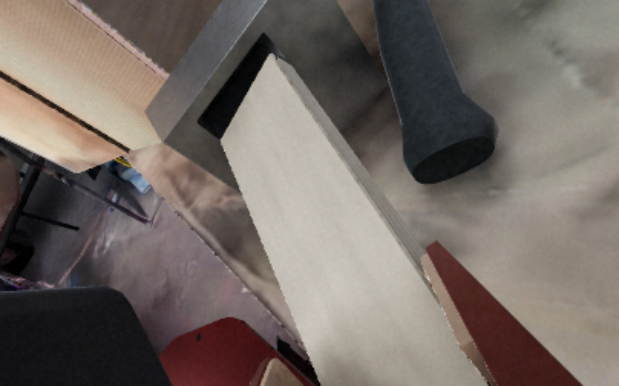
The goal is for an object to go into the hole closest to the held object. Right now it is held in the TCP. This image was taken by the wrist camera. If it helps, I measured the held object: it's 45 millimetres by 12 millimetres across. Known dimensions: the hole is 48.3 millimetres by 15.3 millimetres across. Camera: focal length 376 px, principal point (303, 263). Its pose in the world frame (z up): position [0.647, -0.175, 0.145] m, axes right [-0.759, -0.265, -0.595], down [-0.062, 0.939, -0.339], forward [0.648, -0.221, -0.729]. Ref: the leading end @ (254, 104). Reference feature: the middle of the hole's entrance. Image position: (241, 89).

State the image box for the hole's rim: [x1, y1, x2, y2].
[195, 31, 285, 141]
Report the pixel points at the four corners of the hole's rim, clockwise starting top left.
(263, 31), (285, 57), (221, 141), (195, 122)
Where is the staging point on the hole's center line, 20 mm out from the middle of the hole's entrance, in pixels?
(258, 103)
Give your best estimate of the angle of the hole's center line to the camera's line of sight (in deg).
25
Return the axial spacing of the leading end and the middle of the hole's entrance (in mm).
9.5
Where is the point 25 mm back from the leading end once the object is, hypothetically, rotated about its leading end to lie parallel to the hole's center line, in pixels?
(277, 124)
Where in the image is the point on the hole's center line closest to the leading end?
(248, 96)
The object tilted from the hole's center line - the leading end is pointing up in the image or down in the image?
up
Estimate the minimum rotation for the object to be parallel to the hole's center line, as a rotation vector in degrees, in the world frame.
[3, 4, 13]
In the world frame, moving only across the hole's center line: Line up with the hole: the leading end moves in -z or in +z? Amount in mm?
4.5 mm +z
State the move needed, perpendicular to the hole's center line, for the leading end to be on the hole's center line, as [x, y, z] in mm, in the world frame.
[-0.7, -1.0, 4.5]
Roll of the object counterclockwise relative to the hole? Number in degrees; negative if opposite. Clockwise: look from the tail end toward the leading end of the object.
+15
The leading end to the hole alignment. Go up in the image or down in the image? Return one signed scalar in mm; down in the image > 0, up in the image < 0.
-4.2
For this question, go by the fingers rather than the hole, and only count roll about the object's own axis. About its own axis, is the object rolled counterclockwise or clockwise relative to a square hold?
counterclockwise
